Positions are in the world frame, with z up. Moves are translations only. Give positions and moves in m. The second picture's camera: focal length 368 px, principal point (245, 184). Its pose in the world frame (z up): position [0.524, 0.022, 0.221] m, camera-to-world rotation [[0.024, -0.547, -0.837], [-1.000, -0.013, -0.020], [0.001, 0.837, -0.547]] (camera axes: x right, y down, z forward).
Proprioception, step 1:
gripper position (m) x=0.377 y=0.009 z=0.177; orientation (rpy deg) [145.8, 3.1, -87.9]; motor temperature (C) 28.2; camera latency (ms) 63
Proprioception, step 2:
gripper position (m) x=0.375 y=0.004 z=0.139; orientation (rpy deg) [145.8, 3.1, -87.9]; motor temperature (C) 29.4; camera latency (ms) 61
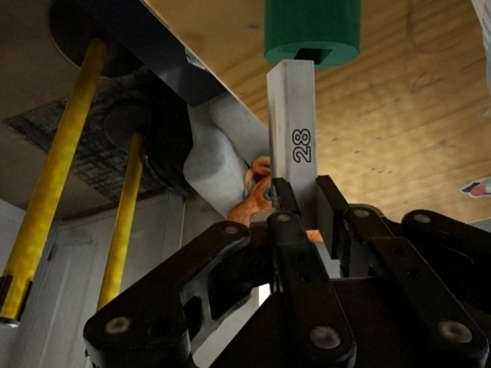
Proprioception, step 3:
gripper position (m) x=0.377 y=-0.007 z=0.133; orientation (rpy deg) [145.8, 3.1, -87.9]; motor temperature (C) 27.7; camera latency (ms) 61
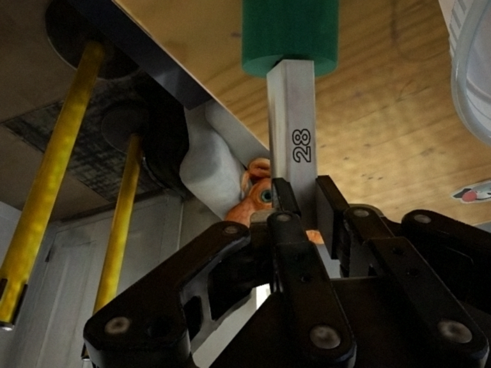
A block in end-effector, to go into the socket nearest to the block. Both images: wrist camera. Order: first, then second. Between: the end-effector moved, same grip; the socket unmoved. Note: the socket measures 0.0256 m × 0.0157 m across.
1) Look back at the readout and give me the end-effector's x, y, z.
x=0.377 y=-0.007 z=0.133
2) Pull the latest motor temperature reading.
27.7 C
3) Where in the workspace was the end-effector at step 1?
x=0.377 y=0.009 z=0.177
